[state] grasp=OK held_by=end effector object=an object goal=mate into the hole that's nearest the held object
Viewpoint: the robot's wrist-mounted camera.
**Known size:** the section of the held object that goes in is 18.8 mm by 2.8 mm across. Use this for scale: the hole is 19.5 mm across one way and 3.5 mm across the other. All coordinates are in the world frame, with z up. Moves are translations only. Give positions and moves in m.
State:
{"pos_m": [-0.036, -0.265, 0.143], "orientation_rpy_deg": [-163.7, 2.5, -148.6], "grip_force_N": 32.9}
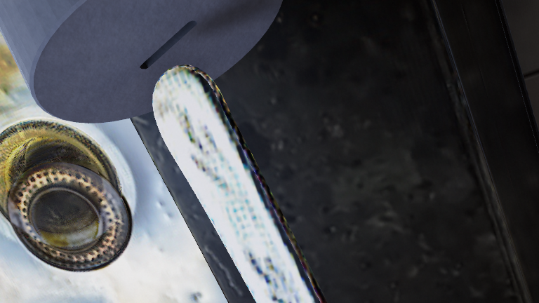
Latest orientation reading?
[-163.7, 2.5, -148.6]

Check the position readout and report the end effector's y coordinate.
-0.265 m
